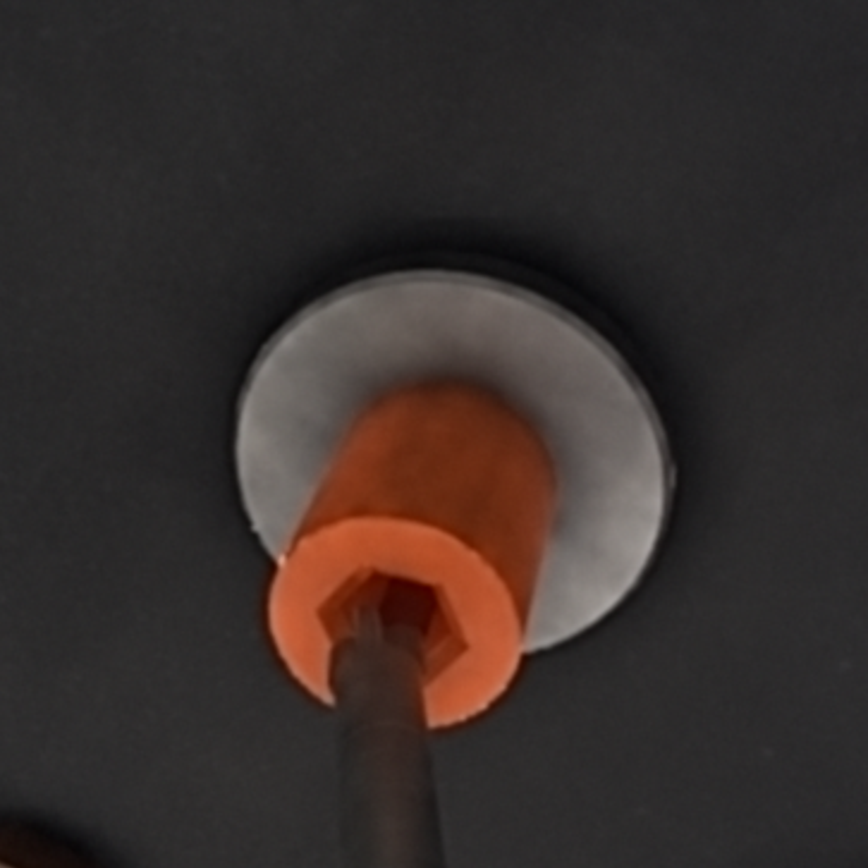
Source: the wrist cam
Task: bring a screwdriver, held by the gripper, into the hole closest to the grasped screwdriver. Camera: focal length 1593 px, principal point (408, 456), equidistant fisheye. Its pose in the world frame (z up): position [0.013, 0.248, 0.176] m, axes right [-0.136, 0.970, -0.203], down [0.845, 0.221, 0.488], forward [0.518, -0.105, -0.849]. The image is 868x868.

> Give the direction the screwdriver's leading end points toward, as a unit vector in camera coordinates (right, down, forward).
[-0.05, -0.34, 0.94]

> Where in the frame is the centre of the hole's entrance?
(392, 629)

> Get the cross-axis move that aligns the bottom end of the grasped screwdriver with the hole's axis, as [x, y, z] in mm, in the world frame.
[-0.3, 1.5, 0.0]

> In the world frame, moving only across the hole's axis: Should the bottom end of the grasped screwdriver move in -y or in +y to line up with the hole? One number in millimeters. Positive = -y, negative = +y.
-2

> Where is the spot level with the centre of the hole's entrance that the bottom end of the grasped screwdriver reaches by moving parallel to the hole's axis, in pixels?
(378, 627)

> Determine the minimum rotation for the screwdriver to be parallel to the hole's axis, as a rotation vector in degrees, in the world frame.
[13, 12, 0]

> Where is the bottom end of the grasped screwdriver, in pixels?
(374, 638)

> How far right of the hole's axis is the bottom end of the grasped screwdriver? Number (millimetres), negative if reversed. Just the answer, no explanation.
-1

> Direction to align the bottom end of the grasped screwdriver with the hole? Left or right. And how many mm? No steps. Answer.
1 mm right

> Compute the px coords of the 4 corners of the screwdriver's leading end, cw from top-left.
(361, 594), (422, 626), (386, 680), (326, 649)

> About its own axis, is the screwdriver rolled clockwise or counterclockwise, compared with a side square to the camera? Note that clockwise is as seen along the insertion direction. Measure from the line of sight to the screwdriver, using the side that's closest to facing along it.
Clockwise

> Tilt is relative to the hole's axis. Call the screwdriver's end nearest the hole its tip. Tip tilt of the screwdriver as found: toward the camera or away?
As found, the tip is tilted 14° away from the camera.

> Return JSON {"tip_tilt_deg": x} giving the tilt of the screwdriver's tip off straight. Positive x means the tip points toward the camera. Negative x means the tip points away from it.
{"tip_tilt_deg": -14}

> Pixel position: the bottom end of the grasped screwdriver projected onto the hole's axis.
(388, 639)

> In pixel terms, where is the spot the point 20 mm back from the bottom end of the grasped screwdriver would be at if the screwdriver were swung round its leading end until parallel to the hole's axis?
(328, 757)
